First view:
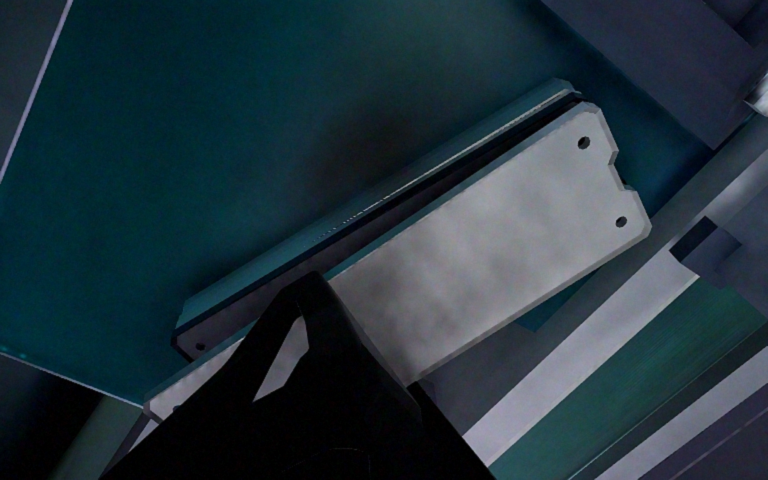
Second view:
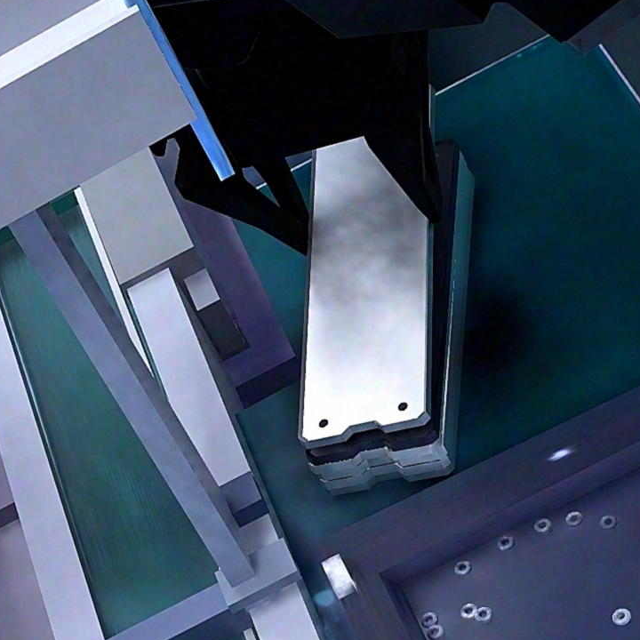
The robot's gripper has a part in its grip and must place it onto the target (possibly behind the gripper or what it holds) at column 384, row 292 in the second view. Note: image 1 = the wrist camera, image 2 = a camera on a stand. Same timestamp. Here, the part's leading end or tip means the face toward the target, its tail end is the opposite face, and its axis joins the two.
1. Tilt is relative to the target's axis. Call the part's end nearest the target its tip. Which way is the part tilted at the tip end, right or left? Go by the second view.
Right
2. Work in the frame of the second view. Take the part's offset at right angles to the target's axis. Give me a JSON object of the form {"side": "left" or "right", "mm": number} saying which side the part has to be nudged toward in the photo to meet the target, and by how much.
{"side": "left", "mm": 0.6}
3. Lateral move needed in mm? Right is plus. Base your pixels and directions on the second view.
-0.6 mm
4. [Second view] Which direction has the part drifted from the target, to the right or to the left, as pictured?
It has drifted to the right.
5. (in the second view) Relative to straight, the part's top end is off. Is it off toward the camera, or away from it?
toward
